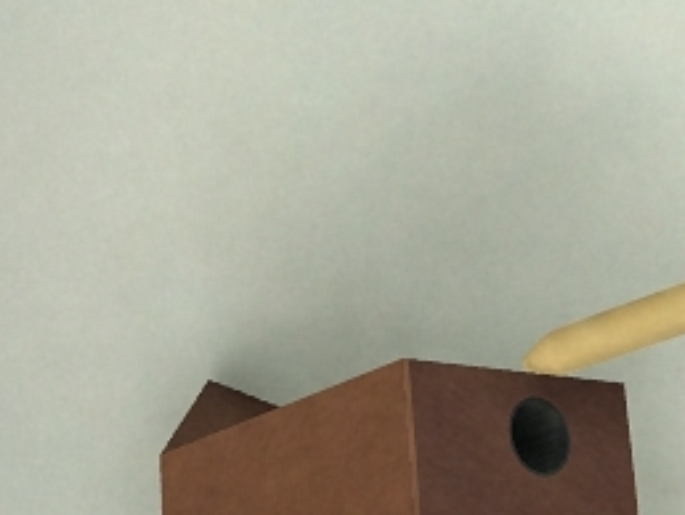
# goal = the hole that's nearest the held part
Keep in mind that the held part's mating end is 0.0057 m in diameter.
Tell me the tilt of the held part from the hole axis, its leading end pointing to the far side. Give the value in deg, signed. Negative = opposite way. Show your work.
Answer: Leading end at (527, 363)
10 mm back along its center line: (588, 342)
If it were straight, that would be at (585, 341)
The difference has a component of 2.9 px to the far side
At about 5.96 px/mm, that's 2.9 / 5.96 = 0.5 mm
Its rear end leans asin(0.5 / 10) = 3° that way, so its leading end points to the near side
Answer: -3

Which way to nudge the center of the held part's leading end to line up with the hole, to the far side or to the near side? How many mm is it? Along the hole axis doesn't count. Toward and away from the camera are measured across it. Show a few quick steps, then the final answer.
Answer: Leading end at (527, 363), hole at (539, 436)
Gap along the axis ≈ 5.8 mm
Pushed straight in, it lands at (495, 375)
Its miss has a component of 21.7 px to the near side
Scale that way ≈ 6.02 px/mm
Offset = 21.7 / 6.02 = 3.6 mm
Answer: far side, 3.6 mm

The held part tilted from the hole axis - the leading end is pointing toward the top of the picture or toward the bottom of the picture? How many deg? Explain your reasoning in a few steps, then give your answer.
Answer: Leading end at (527, 363)
10 mm back along its center line: (588, 342)
If it were straight, that would be at (585, 341)
The difference has a component of 1.5 px toward the bottom of the picture
At about 8.52 px/mm, that's 1.5 / 8.52 = 0.2 mm
Its rear end leans asin(0.2 / 10) = 1° that way, so its leading end points toward the top of the picture
Answer: up, 1°

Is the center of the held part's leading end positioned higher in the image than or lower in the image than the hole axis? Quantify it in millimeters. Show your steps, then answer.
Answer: Leading end at (527, 363), hole at (539, 436)
Gap along the axis ≈ 5.8 mm
Pushed straight in, it lands at (495, 375)
Its miss has a component of 72.5 px toward the top of the picture
Scale that way ≈ 8.21 px/mm
Offset = 72.5 / 8.21 = 8.8 mm
Answer: higher, 8.8 mm

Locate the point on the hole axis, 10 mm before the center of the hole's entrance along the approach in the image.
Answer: (596, 416)
